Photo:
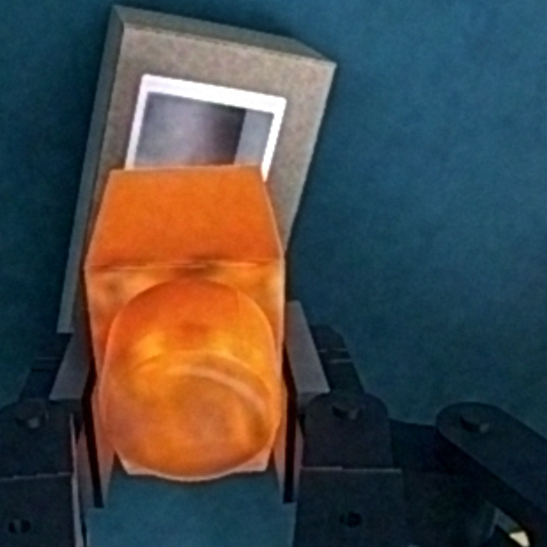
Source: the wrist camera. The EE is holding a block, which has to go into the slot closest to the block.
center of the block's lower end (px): (191, 302)
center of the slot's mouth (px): (185, 225)
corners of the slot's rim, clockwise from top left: (147, 90), (275, 112), (216, 340), (101, 329)
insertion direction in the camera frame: [-0.14, -0.41, 0.90]
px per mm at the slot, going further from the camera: 3.7
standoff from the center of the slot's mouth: 26.6 mm
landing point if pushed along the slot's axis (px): (172, 248)
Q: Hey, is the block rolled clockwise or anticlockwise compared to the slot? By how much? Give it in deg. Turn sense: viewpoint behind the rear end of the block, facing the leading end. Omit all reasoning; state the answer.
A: anticlockwise, 14.5 degrees
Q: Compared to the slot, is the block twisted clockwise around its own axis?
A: no
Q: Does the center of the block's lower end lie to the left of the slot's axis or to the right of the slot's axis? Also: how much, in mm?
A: left, 4.6 mm
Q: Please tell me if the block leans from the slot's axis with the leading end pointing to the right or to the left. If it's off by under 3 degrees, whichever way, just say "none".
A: right
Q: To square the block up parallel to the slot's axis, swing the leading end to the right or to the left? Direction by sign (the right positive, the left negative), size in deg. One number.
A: -9.4
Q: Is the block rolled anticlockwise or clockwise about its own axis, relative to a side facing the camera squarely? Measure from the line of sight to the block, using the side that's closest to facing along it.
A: anticlockwise
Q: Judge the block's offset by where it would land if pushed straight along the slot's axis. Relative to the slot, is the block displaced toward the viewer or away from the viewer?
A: Away from the viewer
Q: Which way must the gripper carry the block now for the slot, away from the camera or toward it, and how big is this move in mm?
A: Toward the camera, 4.6 mm.
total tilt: 9.8 degrees
